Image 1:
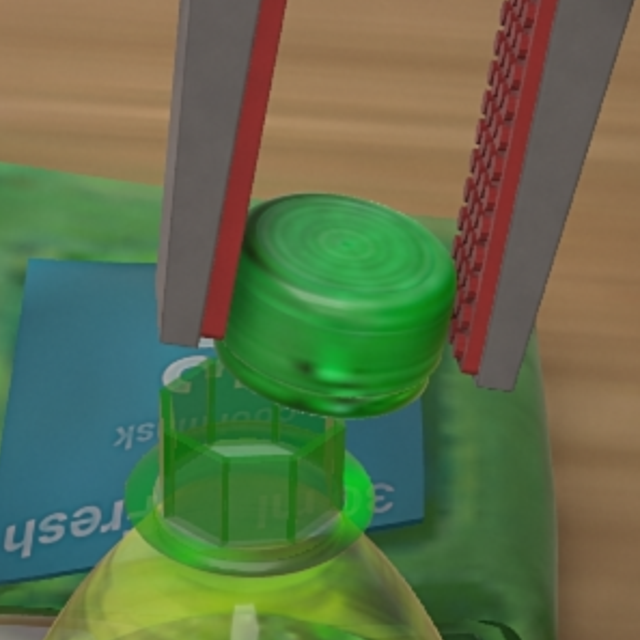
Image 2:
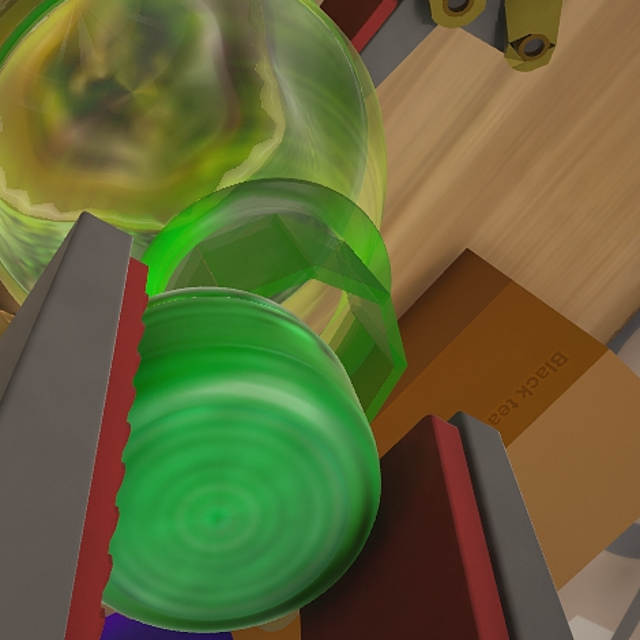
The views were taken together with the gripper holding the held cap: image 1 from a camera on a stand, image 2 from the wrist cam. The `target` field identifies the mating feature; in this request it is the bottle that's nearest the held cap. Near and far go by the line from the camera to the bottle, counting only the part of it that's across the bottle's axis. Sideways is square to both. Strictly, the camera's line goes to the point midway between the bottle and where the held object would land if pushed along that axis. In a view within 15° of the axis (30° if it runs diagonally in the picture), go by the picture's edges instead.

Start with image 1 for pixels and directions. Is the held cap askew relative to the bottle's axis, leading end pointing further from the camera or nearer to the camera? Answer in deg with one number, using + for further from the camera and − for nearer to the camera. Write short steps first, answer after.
If it were straight, the held cap would be seen about 55° from end-on
It's seen about 58° from end-on
Its back end leans 58 - 55 = 3° further from the camera, so its leading end points nearer to the camera
Final answer: -3
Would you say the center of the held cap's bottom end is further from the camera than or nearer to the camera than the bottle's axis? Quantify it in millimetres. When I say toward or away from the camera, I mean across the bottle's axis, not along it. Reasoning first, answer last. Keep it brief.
Image 1: leading end at (321, 357), bottle at (252, 408)
Image 2: leading end at (201, 411), bottle at (299, 371)
Let g be the gap along the axis, d the offset away from image 1's camera, and s the offset to the right in image 1
s ≈ 8.5 mm
In image 1 it looks 6.7 mm out along the axis: 0.81 g + 0.59 d - 0.01 s = 6.7
In image 2 it looks -10.5 mm across the axis (right is positive): -0.89 d - 0.46 s = -10.5
Solving: g = 3.0 mm, d = 7.4 mm
Final answer: Further, 7.4 mm
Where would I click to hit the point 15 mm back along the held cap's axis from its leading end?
(343, 258)
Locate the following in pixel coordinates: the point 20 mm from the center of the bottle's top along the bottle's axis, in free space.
(255, 276)
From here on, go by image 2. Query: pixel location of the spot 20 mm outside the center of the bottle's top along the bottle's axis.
(370, 491)
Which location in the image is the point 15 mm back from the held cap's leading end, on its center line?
(215, 502)
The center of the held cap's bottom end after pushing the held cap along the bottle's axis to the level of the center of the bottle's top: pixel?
(194, 395)
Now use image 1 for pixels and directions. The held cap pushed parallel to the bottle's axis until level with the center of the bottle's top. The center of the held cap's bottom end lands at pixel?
(320, 376)
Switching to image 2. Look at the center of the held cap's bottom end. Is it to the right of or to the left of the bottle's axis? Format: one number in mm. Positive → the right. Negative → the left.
-10.8
